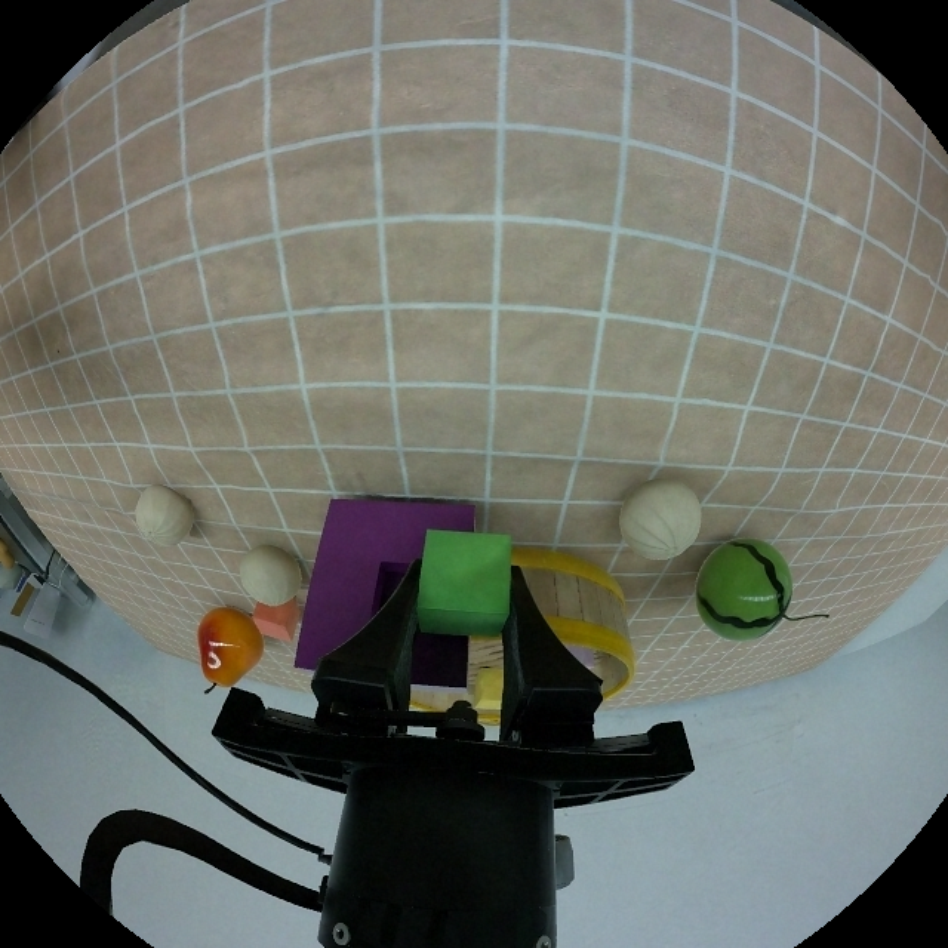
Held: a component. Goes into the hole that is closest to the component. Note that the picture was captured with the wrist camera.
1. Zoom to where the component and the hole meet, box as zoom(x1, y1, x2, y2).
zoom(310, 410, 650, 750)
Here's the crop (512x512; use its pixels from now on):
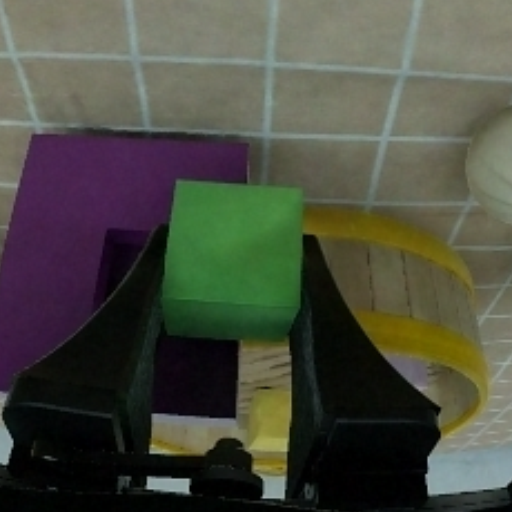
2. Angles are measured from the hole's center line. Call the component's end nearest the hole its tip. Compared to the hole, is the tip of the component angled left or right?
Left.
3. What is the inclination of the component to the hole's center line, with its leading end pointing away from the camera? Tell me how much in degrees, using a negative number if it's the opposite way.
-1.5
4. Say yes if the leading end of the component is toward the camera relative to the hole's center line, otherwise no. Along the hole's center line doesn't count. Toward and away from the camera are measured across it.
yes
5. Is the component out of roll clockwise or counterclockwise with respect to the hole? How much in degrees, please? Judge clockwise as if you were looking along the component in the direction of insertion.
counterclockwise, 0.2°
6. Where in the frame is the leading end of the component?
[230, 287]
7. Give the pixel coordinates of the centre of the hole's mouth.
[151, 282]
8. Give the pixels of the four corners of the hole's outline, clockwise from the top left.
[104, 227], [213, 234], [205, 339], [88, 329]
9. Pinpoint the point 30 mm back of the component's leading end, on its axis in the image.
[236, 246]
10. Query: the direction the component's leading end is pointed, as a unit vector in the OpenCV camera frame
[-0.07, 0.63, 0.78]
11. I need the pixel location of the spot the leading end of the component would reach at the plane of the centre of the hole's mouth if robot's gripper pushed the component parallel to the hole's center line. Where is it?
[231, 295]
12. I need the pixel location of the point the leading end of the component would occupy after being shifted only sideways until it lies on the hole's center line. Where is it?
[147, 273]
